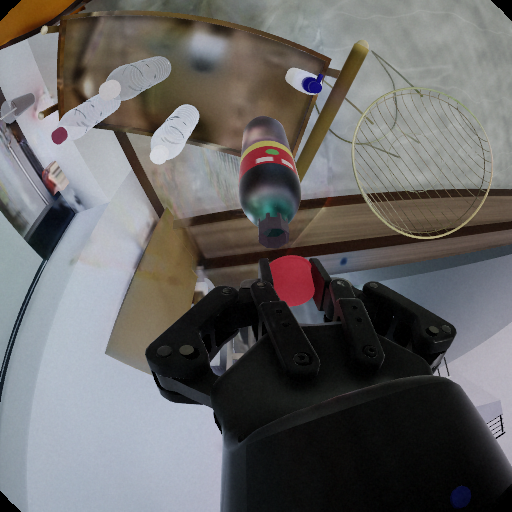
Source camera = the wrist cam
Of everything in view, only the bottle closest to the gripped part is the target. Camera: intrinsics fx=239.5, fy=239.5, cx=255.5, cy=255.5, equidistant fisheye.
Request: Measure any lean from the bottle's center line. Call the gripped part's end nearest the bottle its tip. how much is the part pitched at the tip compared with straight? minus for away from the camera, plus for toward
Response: -4°
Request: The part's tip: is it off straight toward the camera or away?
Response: Away, by 4°.
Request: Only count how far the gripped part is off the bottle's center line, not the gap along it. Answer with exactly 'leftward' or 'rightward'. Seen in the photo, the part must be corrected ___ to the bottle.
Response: leftward
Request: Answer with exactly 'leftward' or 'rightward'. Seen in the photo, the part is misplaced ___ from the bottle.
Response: rightward
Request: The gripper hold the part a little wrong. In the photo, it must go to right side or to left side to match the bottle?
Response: Left side
